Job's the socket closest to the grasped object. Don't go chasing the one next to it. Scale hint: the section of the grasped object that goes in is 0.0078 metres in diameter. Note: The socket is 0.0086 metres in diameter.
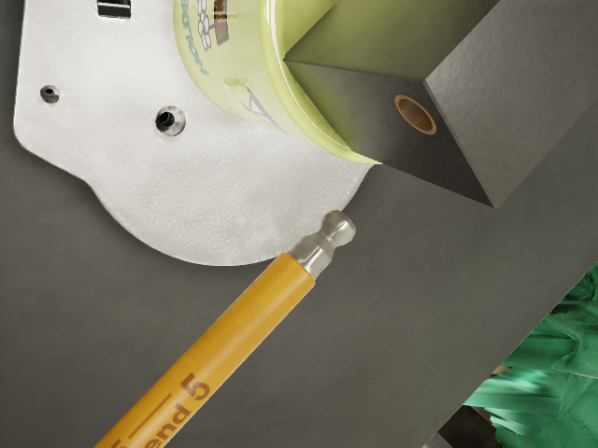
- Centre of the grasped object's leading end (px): [345, 218]
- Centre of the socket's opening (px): [415, 115]
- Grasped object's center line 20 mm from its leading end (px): [264, 305]
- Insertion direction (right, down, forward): [0.68, -0.72, 0.08]
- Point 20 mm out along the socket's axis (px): [345, 189]
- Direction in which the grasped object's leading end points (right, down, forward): [0.68, -0.71, 0.17]
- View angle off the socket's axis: 68°
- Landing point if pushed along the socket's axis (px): [444, 113]
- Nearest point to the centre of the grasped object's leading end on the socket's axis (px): [325, 210]
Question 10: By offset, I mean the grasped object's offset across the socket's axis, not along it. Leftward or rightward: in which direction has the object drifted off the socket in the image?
Rightward
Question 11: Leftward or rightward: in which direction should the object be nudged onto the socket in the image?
Leftward
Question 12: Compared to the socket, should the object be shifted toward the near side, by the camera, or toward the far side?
Toward the far side, 9.3 mm.
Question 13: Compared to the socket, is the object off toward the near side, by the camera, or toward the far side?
Toward the near side, 9.3 mm.
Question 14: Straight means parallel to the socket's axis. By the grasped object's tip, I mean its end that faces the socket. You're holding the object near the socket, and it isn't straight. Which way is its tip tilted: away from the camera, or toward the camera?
away
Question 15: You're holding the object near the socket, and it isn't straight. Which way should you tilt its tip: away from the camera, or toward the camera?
toward
